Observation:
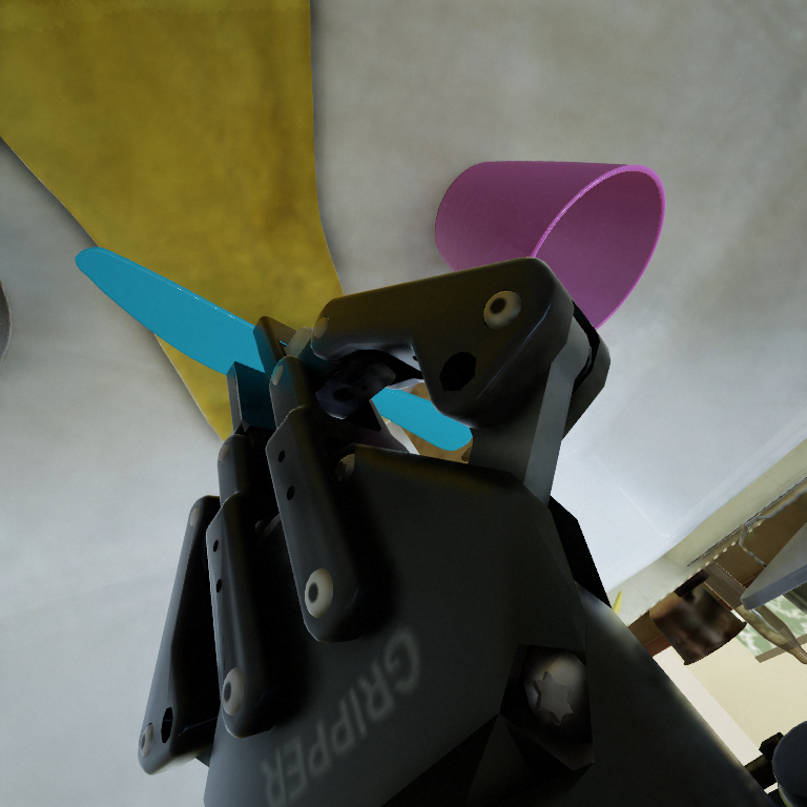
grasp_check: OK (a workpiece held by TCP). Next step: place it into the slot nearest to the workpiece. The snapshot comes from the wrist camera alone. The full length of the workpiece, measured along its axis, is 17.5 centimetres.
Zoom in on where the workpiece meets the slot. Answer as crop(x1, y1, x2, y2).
crop(340, 350, 570, 580)
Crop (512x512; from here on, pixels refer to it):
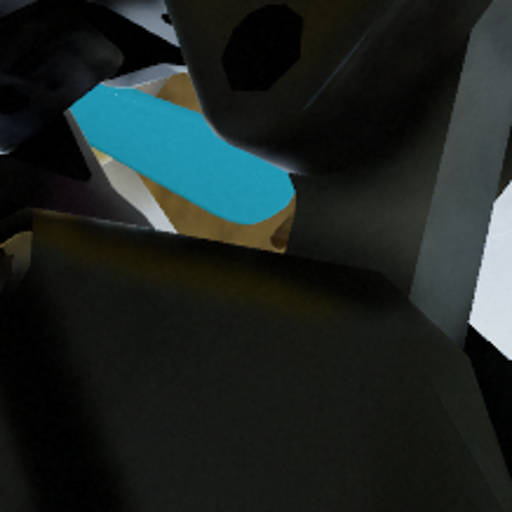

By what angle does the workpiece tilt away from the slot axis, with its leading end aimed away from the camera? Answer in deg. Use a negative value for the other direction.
-6.8

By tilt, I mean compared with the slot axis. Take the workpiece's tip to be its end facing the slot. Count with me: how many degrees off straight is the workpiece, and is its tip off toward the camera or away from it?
6.8 degrees, toward the camera.

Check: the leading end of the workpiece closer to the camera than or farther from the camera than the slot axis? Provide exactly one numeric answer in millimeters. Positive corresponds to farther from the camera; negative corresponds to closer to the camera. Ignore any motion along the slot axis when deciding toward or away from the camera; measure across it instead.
-5.4

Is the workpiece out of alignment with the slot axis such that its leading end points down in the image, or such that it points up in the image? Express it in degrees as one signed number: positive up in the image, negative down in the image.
-5.7

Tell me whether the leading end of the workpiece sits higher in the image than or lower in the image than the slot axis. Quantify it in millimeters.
Higher, 3.2 mm
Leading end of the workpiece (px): [283, 199]
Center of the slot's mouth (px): [302, 216]
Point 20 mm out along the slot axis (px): [260, 205]
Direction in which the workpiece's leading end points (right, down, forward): [0.72, 0.34, 0.60]
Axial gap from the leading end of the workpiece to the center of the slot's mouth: 18.6 mm
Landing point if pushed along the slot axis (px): [321, 210]
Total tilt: 8.8°
